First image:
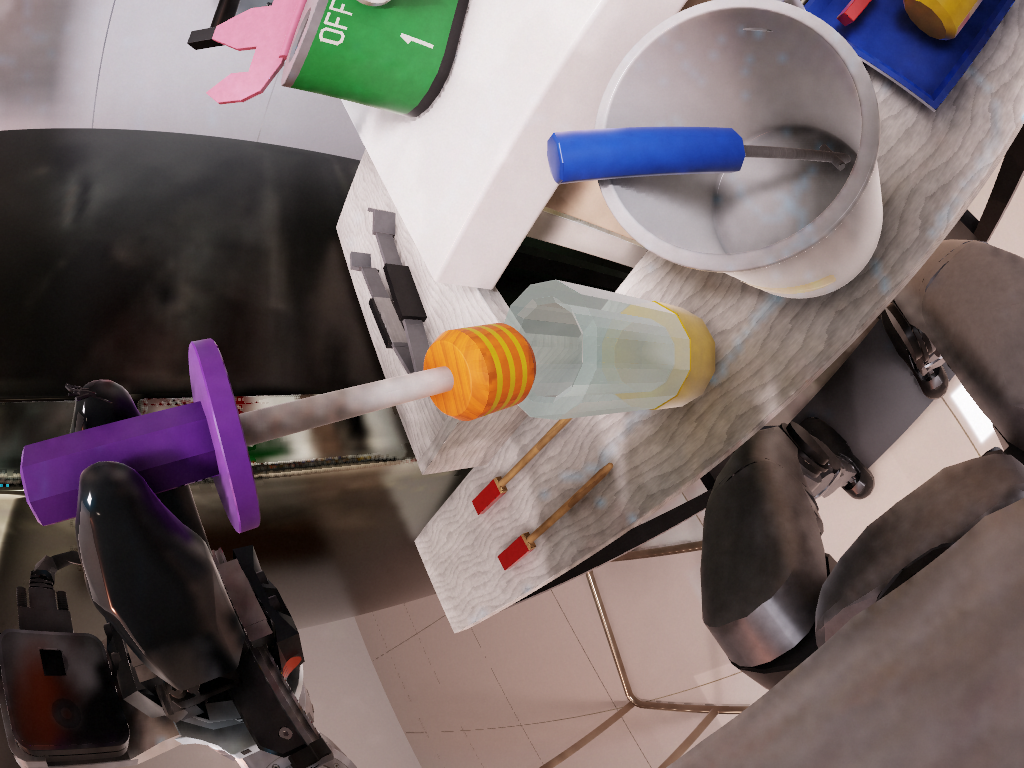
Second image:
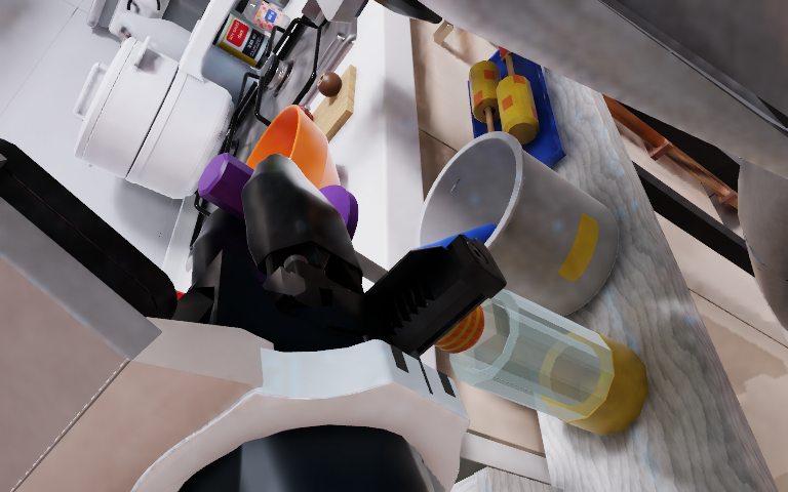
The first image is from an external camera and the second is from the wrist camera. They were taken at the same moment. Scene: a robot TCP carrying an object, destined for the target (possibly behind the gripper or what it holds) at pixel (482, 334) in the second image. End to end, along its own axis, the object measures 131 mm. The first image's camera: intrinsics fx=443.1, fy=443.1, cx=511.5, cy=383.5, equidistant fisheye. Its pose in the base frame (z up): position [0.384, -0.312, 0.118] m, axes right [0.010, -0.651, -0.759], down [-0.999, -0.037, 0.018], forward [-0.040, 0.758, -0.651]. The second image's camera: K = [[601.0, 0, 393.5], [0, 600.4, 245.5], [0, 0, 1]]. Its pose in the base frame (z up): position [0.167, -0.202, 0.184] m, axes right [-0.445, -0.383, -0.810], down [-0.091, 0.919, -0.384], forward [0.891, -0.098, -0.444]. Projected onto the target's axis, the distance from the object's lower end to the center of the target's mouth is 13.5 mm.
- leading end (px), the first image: (510, 362)
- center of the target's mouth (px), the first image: (542, 349)
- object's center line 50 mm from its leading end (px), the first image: (369, 397)
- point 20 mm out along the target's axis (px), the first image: (495, 347)
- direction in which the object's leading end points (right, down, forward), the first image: [0.68, -0.20, 0.71]
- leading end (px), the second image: (464, 328)
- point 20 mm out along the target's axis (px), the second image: (448, 320)
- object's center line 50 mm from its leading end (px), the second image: (387, 280)
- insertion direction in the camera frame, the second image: [0.81, 0.38, 0.44]
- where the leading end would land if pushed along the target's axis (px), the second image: (487, 338)
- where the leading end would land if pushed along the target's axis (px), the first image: (541, 363)
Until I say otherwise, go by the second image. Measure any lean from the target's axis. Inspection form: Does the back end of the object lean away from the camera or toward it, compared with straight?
The back end leans 10° toward the camera.
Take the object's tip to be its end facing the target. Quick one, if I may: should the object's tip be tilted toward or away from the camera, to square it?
Toward
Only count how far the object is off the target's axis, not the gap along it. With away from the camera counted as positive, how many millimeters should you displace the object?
4.6 mm
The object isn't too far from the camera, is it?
No, it isn't.
